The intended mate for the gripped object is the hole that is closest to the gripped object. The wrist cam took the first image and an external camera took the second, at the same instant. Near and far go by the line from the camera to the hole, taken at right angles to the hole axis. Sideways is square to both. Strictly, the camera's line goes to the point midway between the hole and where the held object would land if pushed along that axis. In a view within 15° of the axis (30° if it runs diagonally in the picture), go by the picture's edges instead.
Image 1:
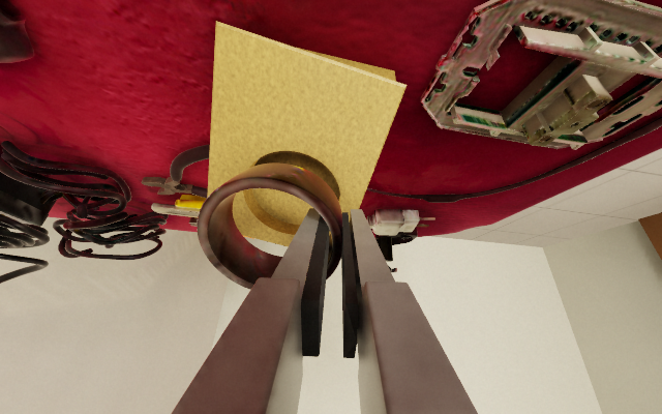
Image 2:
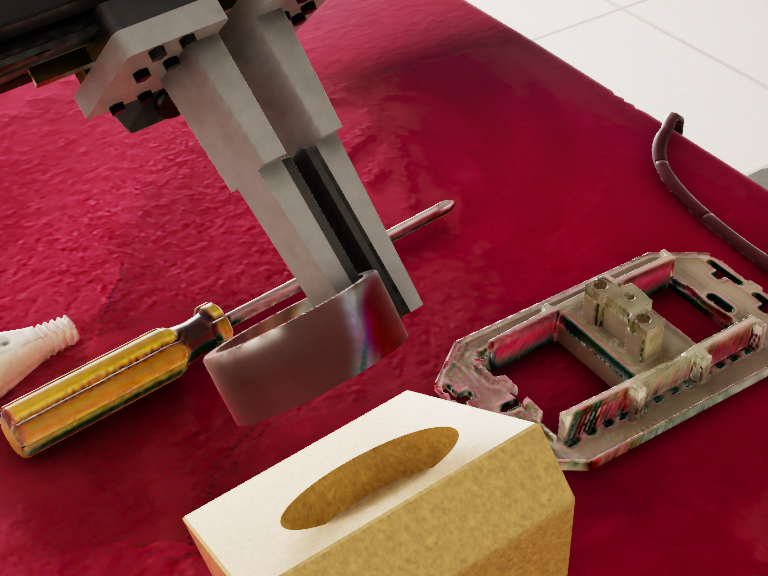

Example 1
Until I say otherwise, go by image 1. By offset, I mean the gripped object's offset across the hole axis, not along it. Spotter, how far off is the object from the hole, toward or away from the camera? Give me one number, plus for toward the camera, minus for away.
+2.7 mm
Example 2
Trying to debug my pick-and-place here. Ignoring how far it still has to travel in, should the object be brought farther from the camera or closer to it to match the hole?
Farther
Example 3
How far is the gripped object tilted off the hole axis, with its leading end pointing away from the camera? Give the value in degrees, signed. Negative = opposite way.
3
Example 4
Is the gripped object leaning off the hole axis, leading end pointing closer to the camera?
No
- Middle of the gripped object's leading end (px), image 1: (282, 217)
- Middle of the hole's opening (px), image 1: (291, 196)
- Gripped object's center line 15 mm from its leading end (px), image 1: (271, 239)
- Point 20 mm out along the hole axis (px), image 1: (281, 216)
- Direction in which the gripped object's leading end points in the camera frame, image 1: [0.03, -0.40, 0.92]
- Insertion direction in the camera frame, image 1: [0.04, -0.44, 0.90]
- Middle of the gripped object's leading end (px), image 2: (322, 378)
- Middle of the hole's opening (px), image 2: (369, 476)
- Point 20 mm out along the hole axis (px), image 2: (331, 400)
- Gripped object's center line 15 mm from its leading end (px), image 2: (293, 321)
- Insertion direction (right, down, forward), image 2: [0.43, 0.89, 0.14]
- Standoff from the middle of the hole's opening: 25.0 mm
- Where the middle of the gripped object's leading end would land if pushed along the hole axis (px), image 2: (369, 472)
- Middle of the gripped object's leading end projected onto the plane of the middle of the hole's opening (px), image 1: (294, 192)
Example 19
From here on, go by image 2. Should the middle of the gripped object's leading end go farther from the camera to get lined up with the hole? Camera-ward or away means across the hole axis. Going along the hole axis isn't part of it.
No
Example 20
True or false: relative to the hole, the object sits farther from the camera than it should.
True
